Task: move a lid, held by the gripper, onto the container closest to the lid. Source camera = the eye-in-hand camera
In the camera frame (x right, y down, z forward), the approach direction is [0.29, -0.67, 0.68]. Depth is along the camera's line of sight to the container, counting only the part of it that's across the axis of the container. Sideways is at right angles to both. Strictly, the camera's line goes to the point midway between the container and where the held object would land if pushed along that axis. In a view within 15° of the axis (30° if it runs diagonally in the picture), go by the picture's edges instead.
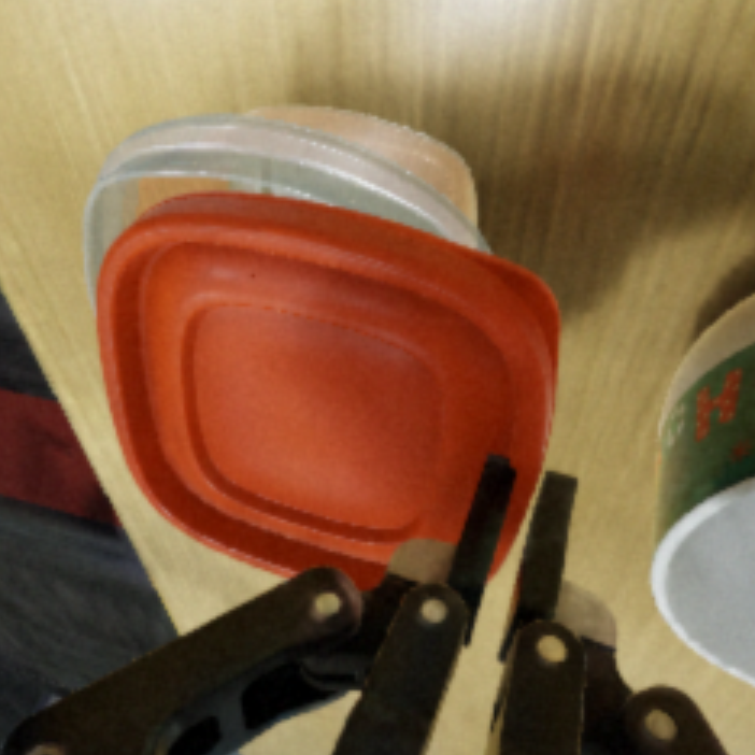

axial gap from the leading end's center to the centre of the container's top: 1.22 cm
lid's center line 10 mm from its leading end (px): (311, 434)
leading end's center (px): (326, 409)
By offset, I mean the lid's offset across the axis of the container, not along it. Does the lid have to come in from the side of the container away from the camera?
No
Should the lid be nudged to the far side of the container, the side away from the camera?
Yes
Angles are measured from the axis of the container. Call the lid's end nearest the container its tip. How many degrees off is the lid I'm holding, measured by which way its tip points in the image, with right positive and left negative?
4°
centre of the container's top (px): (272, 362)
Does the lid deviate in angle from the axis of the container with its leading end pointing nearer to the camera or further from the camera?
further
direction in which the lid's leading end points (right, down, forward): [0.30, -0.54, 0.79]
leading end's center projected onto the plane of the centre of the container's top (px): (341, 377)
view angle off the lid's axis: 44 degrees
